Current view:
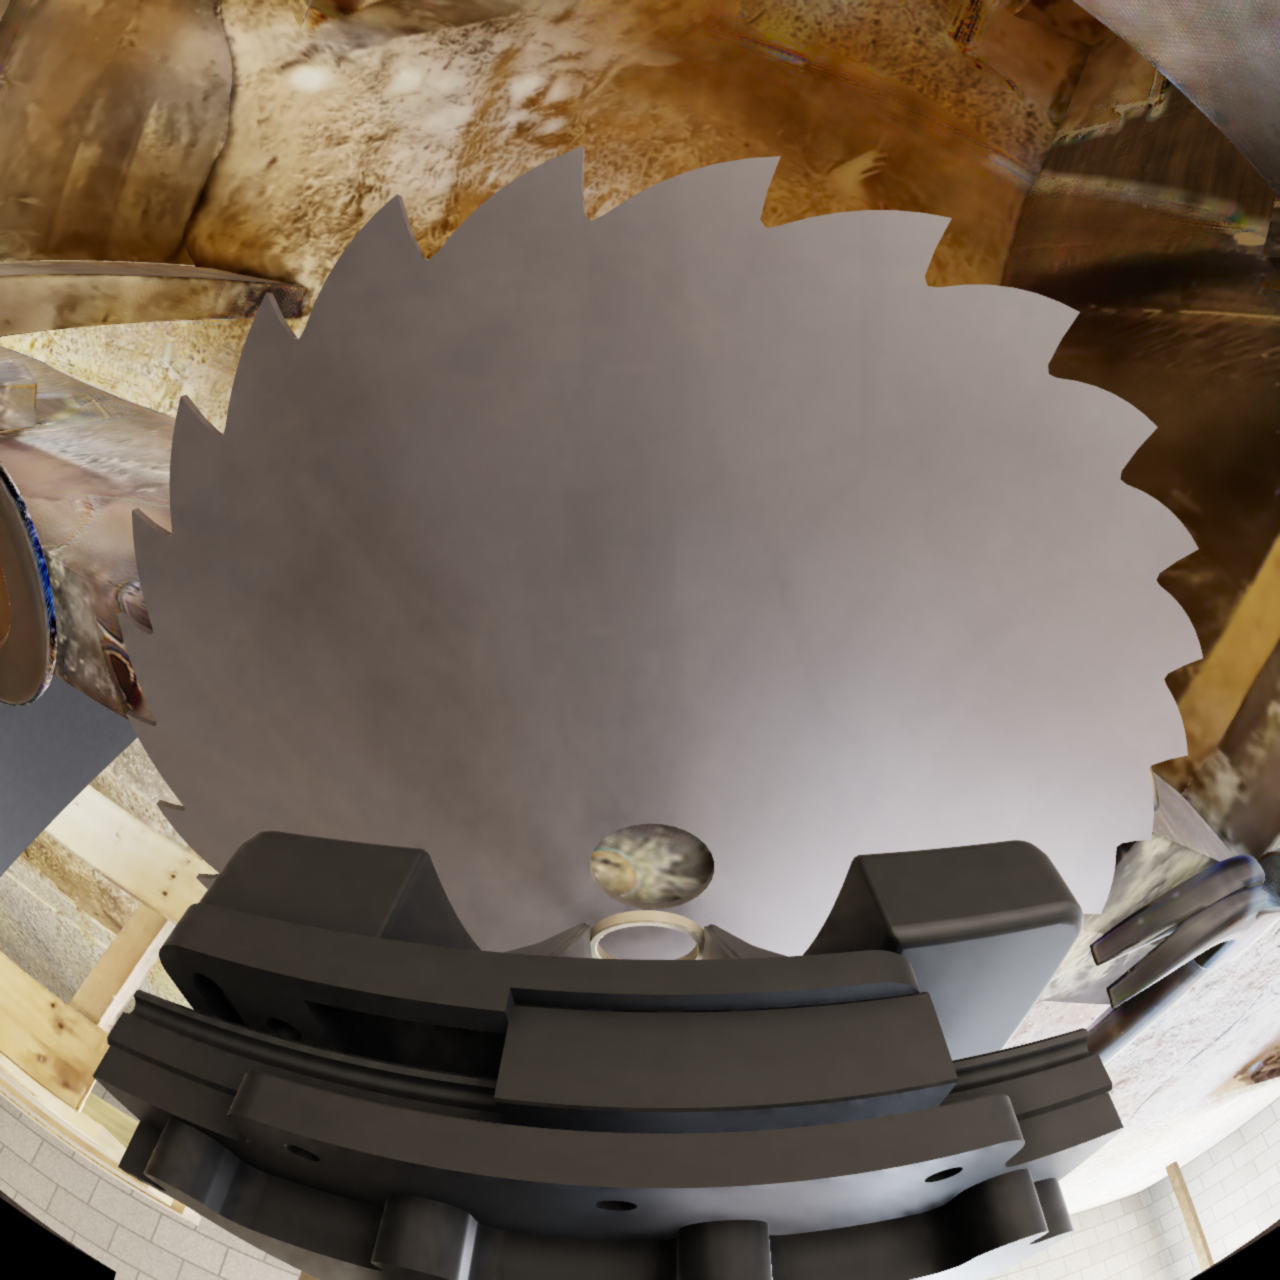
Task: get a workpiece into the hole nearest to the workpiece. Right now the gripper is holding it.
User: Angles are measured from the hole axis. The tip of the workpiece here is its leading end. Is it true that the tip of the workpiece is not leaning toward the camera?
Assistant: No
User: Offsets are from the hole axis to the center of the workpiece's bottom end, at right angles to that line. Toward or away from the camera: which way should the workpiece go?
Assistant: Toward the camera
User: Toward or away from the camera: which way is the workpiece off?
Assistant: Away from the camera
